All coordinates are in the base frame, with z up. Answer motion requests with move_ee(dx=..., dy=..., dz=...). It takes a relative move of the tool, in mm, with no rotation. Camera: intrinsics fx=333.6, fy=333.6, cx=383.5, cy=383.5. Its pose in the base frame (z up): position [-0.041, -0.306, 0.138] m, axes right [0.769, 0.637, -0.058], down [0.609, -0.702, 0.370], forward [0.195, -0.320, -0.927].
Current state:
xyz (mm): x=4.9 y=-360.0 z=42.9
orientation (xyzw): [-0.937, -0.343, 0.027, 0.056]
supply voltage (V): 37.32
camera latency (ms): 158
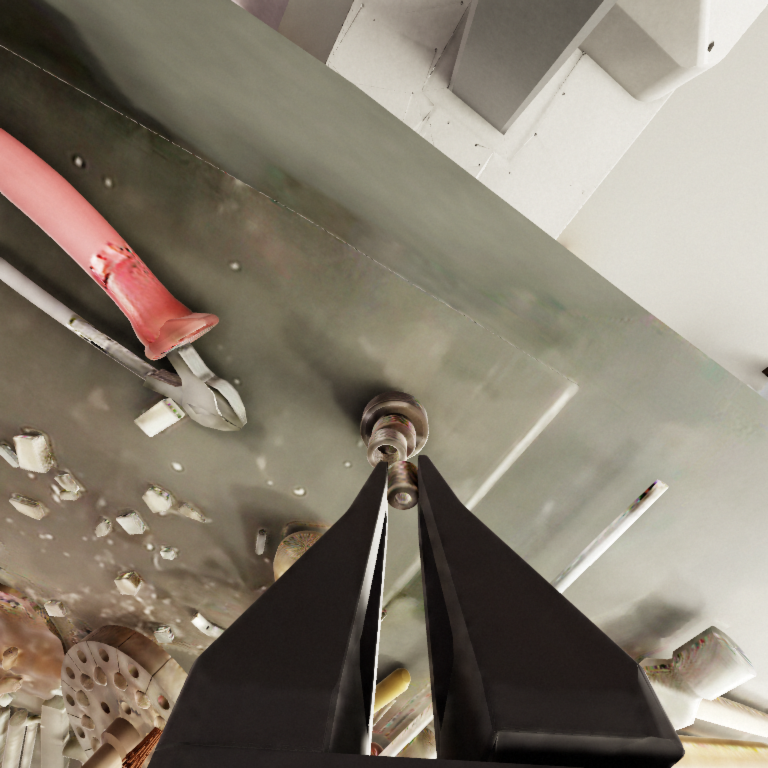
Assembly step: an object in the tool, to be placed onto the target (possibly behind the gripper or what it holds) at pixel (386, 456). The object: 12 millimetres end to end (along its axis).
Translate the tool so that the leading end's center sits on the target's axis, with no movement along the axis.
move_ee(dx=-3.4, dy=-5.7, dz=0.0)
